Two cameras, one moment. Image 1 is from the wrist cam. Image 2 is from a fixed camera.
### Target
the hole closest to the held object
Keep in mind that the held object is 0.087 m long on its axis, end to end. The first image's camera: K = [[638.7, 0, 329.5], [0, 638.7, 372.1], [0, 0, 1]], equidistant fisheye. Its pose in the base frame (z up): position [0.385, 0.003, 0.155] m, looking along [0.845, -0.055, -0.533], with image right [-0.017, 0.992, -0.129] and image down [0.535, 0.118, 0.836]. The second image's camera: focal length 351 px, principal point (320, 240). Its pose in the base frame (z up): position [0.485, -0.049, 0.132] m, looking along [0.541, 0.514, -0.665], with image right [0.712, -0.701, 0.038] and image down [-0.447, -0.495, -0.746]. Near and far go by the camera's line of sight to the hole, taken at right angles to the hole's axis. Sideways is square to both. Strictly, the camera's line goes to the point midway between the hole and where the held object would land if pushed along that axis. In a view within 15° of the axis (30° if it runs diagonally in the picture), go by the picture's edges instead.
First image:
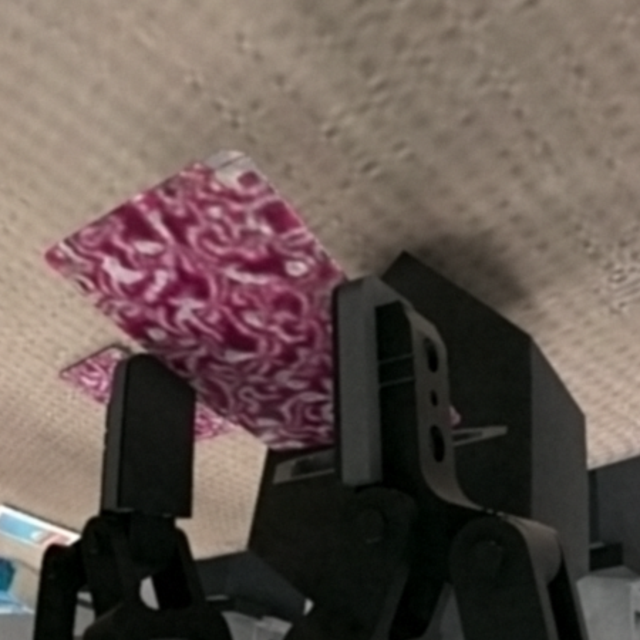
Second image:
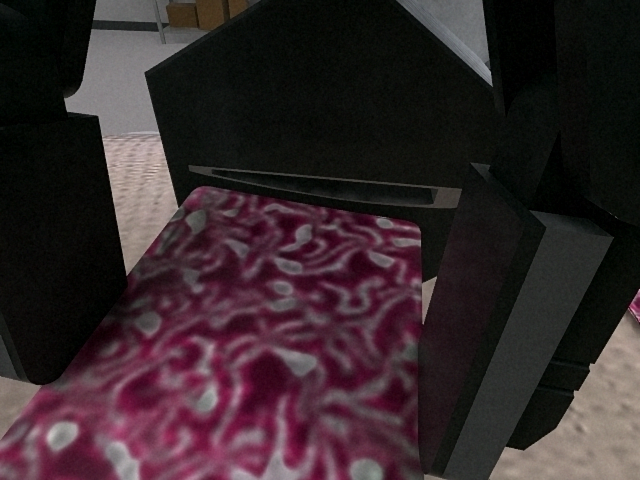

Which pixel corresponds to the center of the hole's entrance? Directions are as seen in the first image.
(378, 449)

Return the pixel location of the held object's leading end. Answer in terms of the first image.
(361, 438)

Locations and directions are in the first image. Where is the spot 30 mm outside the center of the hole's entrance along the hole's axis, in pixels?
(312, 400)

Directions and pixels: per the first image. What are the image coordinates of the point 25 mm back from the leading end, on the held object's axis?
(308, 387)

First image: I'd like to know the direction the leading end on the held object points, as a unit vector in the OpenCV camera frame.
[0.54, 0.55, 0.64]

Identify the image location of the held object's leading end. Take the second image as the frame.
(305, 203)

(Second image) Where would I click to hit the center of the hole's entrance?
(321, 188)

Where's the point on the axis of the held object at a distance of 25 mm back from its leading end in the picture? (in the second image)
(278, 277)

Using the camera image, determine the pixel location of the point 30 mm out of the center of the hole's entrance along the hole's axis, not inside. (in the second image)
(304, 261)

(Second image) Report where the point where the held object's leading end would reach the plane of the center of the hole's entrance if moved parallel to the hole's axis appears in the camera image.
(312, 179)

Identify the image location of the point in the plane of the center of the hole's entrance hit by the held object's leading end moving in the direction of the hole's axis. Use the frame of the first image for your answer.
(385, 456)

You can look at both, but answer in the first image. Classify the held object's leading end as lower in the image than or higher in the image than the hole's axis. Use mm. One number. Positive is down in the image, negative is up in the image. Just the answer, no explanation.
0.3

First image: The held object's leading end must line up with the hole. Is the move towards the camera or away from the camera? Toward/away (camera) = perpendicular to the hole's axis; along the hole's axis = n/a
away

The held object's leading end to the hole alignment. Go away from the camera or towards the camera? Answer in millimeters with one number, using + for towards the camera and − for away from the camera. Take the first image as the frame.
-3.7

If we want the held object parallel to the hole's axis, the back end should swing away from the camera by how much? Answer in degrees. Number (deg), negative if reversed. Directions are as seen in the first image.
1

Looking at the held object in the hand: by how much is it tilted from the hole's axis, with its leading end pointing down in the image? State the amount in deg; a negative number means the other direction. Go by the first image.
5

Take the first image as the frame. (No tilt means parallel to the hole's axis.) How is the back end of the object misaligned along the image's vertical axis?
Tilted up
